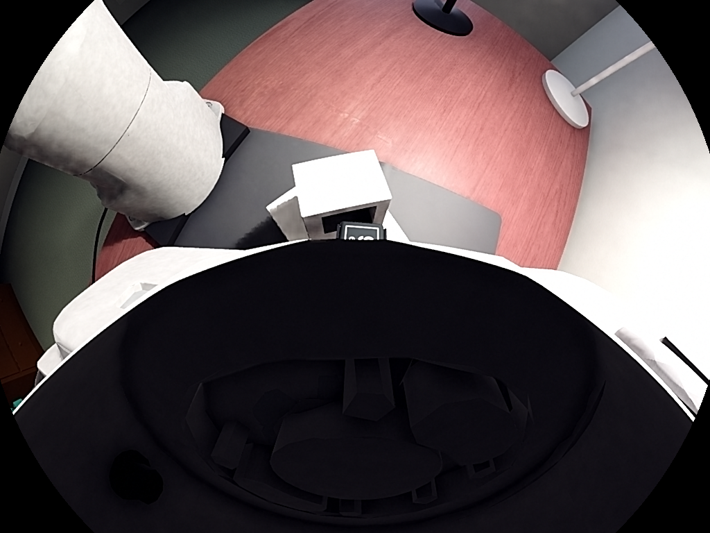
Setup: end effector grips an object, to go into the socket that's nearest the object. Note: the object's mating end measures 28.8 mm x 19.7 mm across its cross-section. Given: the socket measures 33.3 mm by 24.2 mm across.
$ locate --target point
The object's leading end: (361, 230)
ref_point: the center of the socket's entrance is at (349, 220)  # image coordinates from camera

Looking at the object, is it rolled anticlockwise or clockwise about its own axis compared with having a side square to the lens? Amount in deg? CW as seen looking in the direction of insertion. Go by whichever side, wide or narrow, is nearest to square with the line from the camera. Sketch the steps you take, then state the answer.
Across its leading end, its midline runs from (338, 228) to (384, 232)
Square to the camera, that would run from (338, 229) to (384, 231)
So it's rolled about 2° clockwise
So: 2 deg clockwise
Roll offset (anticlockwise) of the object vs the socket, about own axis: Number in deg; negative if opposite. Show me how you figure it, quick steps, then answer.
Across its leading end, its midline runs from (338, 228) to (384, 232)
Matched to the socket, that would run from (338, 229) to (384, 231)
So it's rolled about 2° clockwise
So: -2
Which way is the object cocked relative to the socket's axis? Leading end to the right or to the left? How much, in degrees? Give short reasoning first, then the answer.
Leading end at (361, 230)
10 mm back along its center line: (360, 243)
If it were straight, that would be at (365, 245)
The difference has a component of 4.4 px to the left
At about 1.66 px/mm, that's 4.4 / 1.66 = 2.7 mm
Its back end leans asin(2.7 / 10) = 16° that way, so its leading end points to the right
So: 16 deg right
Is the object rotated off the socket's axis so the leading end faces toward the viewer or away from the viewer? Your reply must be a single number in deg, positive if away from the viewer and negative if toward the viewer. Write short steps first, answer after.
If it were straight, the object would be seen about 68° from end-on
It's seen about 52° from end-on
Its back end leans 68 - 52 = 16° toward the viewer, so its leading end points away from the viewer
So: 16
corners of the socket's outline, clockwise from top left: (321, 217), (377, 205), (372, 223), (324, 233)
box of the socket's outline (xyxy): [321, 205, 377, 233]
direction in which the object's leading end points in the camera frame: [0.05, -0.87, 0.50]
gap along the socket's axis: 7.7 mm
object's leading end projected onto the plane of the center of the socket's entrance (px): (358, 219)
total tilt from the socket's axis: 23 deg
